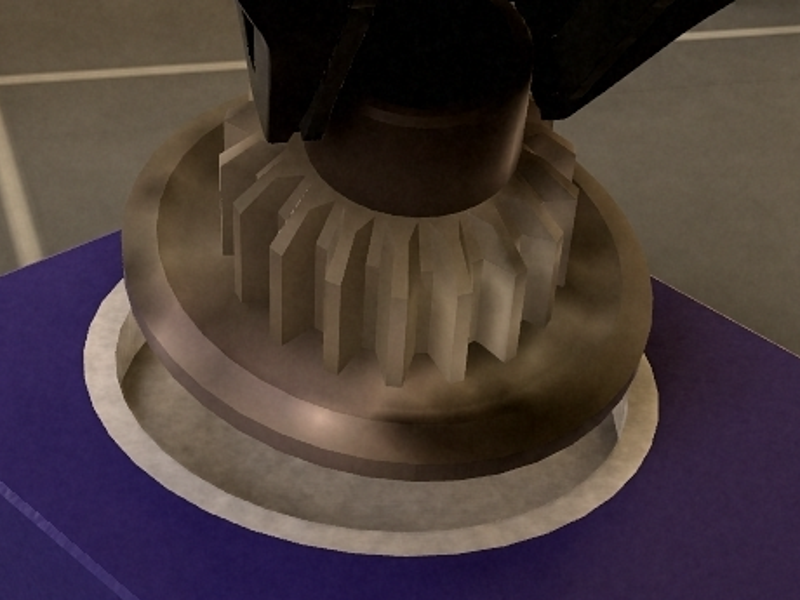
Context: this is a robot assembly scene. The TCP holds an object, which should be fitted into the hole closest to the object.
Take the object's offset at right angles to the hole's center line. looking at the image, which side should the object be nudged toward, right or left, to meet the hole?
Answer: left
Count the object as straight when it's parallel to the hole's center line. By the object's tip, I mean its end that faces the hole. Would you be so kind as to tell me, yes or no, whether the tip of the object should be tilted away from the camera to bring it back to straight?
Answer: No
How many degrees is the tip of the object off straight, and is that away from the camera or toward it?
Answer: 13°, away from the camera
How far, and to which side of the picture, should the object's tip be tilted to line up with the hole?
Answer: 3° to the right
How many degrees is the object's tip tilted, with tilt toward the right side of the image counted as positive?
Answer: -3°
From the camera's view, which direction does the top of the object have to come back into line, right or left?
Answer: Left
